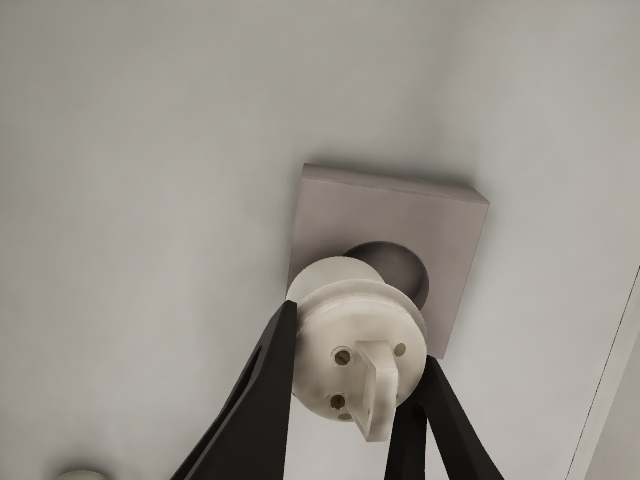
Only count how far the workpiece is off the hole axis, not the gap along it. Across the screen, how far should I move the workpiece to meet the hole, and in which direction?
16.7 mm to the right
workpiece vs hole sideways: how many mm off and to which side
16.7 mm, left
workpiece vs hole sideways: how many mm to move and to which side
16.7 mm, right
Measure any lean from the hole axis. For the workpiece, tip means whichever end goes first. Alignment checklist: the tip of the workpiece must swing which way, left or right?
right
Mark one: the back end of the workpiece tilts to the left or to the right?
right
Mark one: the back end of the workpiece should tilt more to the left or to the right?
left
